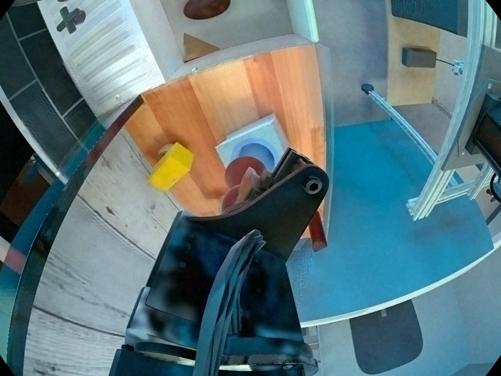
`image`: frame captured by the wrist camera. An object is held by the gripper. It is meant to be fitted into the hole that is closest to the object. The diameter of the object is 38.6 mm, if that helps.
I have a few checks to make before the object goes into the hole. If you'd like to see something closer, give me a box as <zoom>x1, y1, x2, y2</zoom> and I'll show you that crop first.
<zoom>200, 130, 300, 230</zoom>
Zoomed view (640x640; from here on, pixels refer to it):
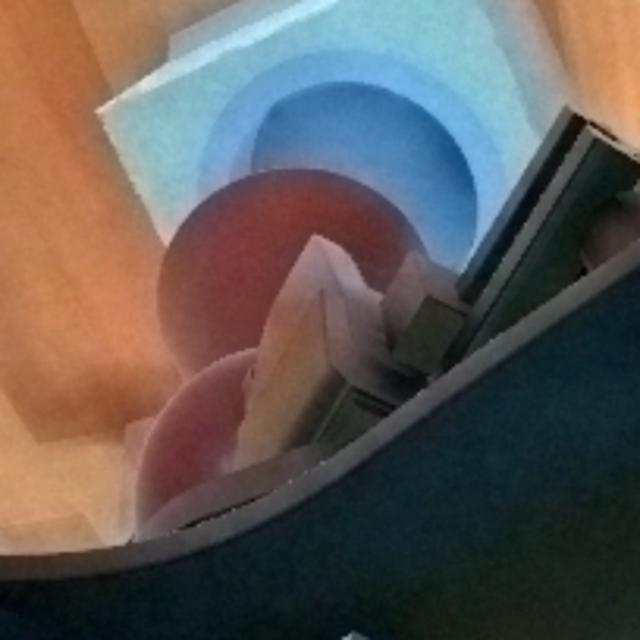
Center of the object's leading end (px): (297, 300)
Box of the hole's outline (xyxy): [227, 82, 477, 323]
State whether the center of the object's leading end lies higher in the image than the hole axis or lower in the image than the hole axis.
Lower
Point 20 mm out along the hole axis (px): (321, 250)
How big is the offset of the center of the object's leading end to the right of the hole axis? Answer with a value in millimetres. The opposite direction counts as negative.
0.2
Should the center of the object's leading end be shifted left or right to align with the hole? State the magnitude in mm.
Left, 0.2 mm
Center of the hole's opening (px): (350, 206)
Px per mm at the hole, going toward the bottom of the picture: 5.9
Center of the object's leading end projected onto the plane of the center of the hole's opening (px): (351, 216)
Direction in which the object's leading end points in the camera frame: [0.00, -0.40, 0.91]
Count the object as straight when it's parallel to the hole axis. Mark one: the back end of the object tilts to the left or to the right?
right
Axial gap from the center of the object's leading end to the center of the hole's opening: 34.7 mm
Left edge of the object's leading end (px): (157, 299)
